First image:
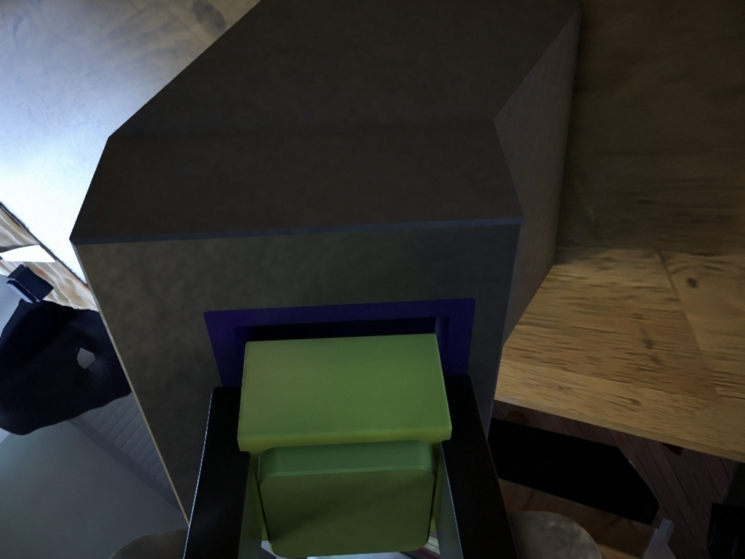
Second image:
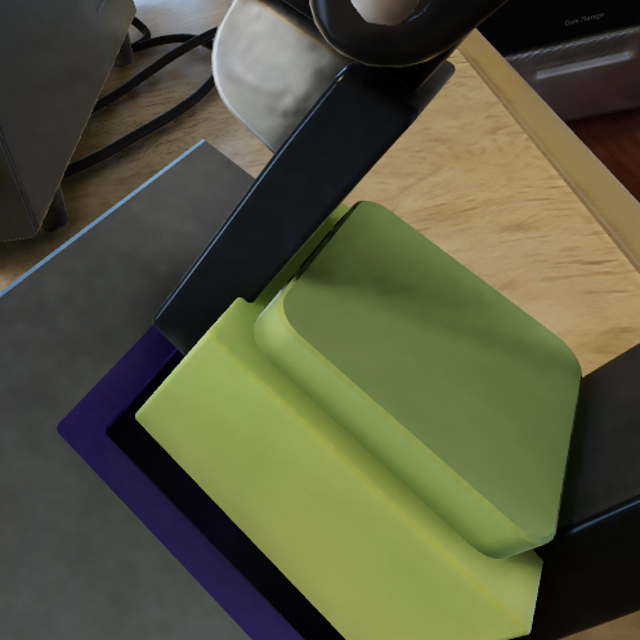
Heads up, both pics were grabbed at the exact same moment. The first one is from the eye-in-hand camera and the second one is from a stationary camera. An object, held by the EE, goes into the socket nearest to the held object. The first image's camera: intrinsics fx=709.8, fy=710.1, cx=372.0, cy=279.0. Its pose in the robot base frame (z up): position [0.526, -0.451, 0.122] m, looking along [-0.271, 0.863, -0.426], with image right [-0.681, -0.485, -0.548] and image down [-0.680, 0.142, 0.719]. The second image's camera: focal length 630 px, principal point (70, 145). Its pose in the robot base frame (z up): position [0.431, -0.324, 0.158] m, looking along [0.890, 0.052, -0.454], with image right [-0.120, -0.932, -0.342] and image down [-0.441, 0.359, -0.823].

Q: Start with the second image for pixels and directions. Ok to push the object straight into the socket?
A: Yes. It's lined up and straight, so guide it straight in.
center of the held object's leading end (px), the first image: (343, 395)
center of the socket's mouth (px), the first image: (345, 388)
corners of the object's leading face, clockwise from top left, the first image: (245, 340), (436, 332), (425, 440), (264, 449)
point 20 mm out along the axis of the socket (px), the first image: (349, 486)
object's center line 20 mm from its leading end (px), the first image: (347, 494)
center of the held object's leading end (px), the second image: (305, 433)
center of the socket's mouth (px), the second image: (300, 442)
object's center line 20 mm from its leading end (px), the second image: (412, 354)
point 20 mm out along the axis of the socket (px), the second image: (403, 365)
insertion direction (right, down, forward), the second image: [-0.28, 0.70, 0.66]
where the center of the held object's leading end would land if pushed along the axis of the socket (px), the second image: (298, 439)
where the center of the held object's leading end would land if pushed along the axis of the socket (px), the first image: (343, 388)

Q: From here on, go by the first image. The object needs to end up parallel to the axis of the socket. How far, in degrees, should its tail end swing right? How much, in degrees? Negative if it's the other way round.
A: -1
